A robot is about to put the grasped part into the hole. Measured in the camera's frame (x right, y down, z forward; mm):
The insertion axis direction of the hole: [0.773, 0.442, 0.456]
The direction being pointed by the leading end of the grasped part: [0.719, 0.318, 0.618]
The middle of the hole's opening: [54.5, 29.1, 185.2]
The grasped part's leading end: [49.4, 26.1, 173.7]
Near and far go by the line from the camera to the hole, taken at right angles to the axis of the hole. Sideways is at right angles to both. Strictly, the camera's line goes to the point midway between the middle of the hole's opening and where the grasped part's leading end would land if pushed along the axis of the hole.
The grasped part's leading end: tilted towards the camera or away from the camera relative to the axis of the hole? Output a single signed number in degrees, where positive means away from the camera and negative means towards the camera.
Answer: 11
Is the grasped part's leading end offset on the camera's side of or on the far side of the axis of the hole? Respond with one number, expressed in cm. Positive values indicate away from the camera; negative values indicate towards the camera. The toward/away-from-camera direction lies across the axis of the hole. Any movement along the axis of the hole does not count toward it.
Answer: -0.76
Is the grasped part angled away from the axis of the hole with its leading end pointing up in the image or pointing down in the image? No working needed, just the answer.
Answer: up
